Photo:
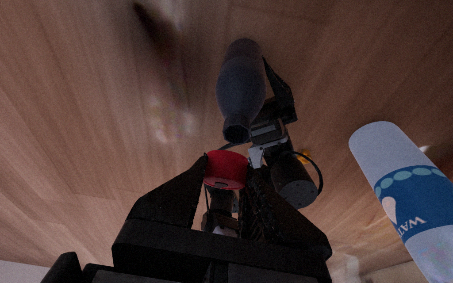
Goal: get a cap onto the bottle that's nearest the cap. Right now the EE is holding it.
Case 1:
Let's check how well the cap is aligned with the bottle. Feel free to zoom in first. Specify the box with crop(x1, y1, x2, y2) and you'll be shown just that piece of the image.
crop(170, 80, 300, 210)
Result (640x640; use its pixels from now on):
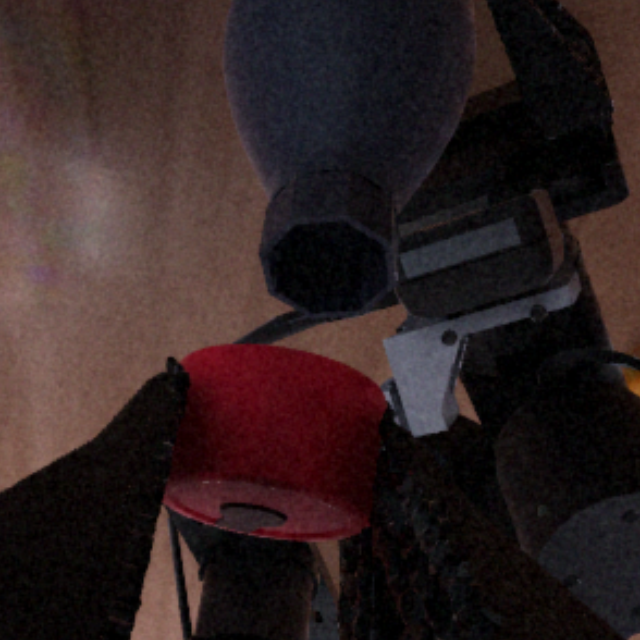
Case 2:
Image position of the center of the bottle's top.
(328, 269)
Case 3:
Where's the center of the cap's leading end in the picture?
(280, 388)
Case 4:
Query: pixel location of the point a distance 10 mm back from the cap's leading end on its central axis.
(269, 451)
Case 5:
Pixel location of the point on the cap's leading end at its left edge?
(175, 372)
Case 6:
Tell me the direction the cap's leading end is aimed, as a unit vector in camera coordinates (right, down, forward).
[0.16, -0.88, 0.45]
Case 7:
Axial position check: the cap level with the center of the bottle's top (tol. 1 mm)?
No
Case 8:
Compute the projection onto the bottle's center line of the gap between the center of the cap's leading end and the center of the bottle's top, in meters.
0.0406
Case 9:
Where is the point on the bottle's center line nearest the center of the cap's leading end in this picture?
(312, 436)
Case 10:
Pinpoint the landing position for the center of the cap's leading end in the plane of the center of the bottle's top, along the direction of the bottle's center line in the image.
(302, 223)
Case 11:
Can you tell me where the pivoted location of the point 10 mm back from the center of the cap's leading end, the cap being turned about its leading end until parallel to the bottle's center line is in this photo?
(274, 440)
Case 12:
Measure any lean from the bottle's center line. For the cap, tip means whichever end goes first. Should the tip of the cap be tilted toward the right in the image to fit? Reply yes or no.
no
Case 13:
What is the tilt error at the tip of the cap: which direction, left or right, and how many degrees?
Right, 3°
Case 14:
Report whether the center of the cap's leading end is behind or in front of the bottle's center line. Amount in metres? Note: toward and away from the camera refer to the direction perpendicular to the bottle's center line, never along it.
0.0102 m in front
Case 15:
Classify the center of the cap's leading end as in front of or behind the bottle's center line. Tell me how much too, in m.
0.0102 m in front
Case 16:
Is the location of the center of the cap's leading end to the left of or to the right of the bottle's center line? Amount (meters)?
0.0057 m left
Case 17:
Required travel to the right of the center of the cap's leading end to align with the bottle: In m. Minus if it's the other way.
0.0057
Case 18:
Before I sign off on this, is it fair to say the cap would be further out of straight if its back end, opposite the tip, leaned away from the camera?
Yes
